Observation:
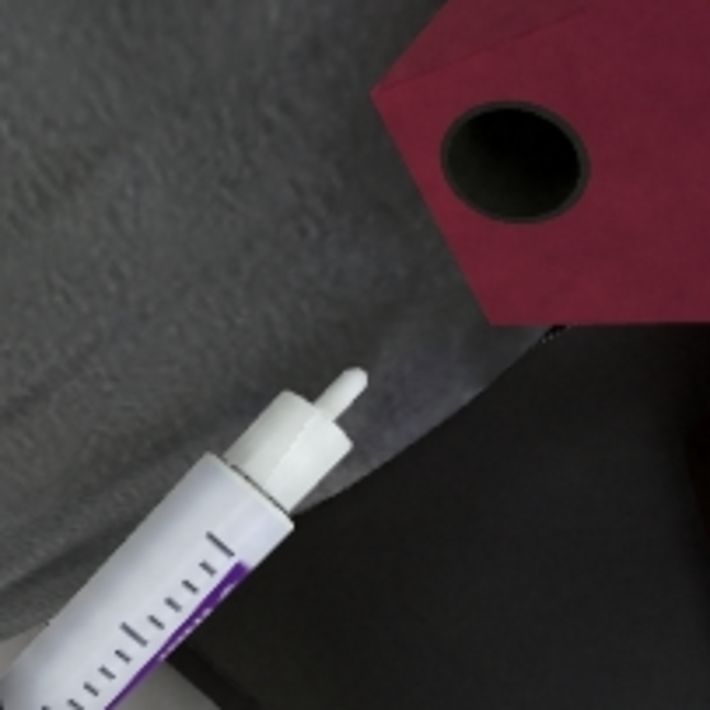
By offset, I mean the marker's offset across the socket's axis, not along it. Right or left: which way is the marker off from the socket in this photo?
It's off to the right.
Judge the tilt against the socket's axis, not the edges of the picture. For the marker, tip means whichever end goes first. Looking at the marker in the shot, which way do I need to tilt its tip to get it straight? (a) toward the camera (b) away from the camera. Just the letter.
b
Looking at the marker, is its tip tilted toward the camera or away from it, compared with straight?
toward
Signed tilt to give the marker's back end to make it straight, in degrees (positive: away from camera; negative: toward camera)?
-12°
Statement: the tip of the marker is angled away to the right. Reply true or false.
true
